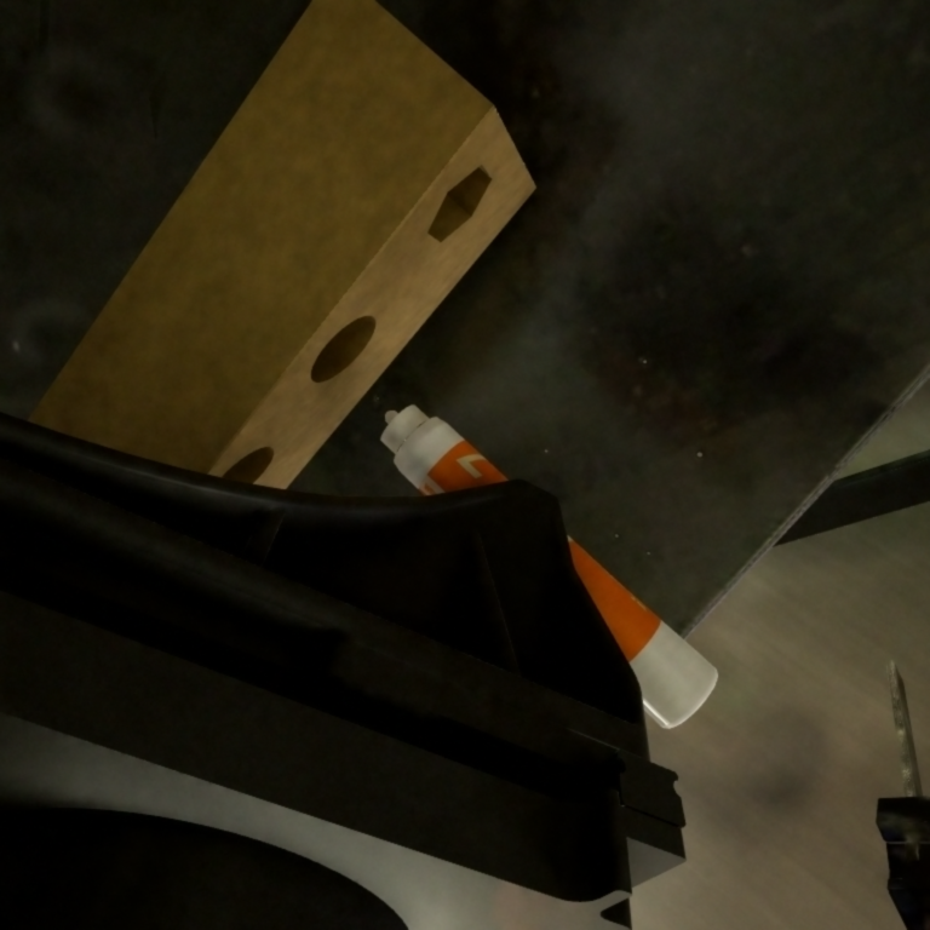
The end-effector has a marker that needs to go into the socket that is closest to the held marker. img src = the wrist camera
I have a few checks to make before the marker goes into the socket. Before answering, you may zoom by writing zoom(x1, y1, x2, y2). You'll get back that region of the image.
zoom(230, 220, 520, 510)
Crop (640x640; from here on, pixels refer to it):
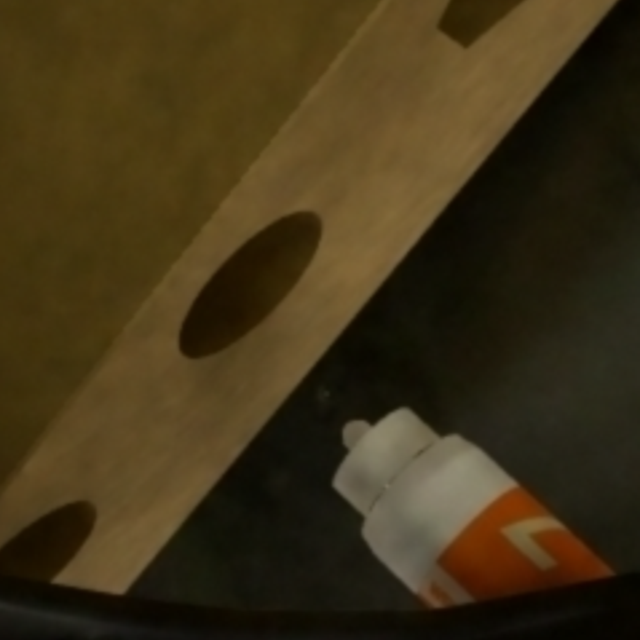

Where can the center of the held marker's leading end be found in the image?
[347, 425]

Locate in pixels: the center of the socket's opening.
[252, 286]

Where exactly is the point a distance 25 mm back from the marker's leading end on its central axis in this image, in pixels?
[502, 571]

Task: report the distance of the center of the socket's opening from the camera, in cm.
18.3 cm

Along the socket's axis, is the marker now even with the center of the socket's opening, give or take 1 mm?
No

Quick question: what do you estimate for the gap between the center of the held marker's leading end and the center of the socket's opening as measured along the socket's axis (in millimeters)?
19.7 mm

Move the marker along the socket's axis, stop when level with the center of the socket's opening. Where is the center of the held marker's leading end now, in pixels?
[228, 310]

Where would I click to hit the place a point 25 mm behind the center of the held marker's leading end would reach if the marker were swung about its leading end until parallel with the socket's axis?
[501, 574]

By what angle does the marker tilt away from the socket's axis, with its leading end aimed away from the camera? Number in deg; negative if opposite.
2

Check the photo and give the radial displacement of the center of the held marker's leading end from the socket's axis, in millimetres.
3.9 mm
